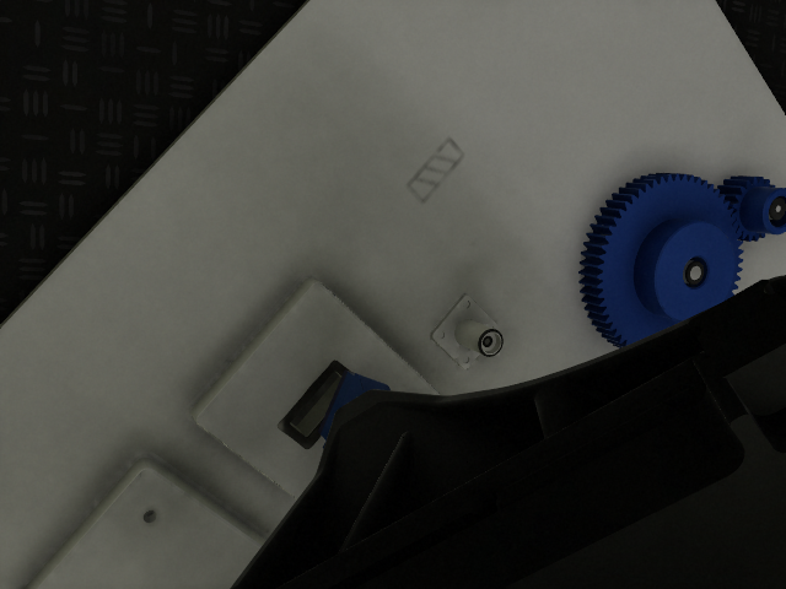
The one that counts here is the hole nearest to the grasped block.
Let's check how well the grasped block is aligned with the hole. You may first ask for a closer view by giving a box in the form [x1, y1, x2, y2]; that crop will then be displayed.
[250, 340, 390, 480]
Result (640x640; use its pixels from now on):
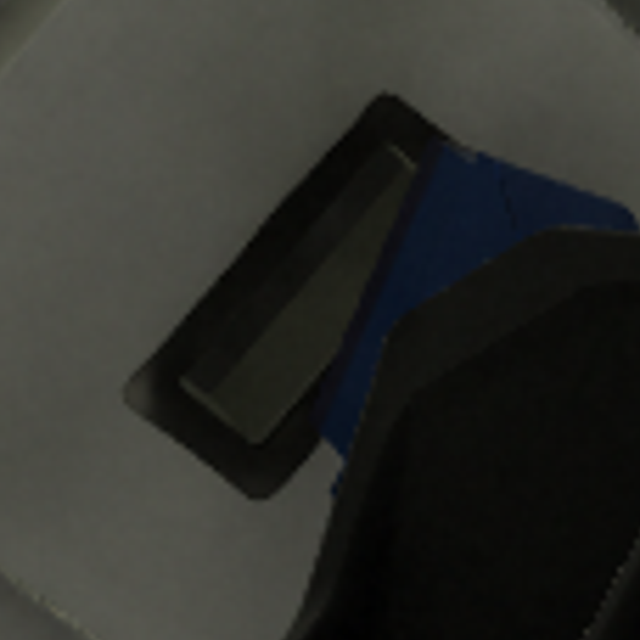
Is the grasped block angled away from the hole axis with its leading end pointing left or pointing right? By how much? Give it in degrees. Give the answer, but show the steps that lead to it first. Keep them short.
Leading end at x=416, y=293
10 mm back along its center line: x=478, y=349
If it were straight, that would be at x=478, y=345
The difference has a component of 0.1 px left
At about 16.68 px/mm, that's 0.1 / 16.68 = 0.0 mm
Its rear end leans asin(0.0 / 10) = 0° that way
Final answer: 0°
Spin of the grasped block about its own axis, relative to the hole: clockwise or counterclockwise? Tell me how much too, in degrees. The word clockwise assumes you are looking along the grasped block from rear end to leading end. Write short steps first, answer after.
Across its leading end, its midline runs from x=354, y=435 to x=479, y=151
Matched to the hole, that would run from x=313, y=413 to x=518, y=174
So it's rolled about 19° counterclockwise
Final answer: 19° counterclockwise
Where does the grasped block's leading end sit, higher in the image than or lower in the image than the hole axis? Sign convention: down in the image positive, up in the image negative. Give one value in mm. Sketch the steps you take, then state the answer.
Leading end at x=416, y=293, hole at x=324, y=295
Gap along the axis ≈ 9.4 mm
Pushed straight in, it lands at x=363, y=248
Its miss has a component of 41.7 px up in the image
Scale that way ≈ 15.65 px/mm
Offset = 41.7 / 15.65 = 2.7 mm
Final answer: -2.7
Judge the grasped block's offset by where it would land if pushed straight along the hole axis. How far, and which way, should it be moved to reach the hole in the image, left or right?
2.6 mm left
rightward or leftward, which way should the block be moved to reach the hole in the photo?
leftward
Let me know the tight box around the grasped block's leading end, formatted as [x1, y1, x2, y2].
[306, 134, 525, 450]
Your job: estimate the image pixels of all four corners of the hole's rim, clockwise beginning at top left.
x=385, y=137, x=468, y=209, x=262, y=454, x=175, y=384
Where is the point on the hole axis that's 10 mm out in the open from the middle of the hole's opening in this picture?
x=379, y=346
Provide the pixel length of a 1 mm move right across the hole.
15.7
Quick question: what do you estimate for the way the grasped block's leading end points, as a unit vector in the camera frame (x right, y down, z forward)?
[-0.40, -0.19, 0.89]
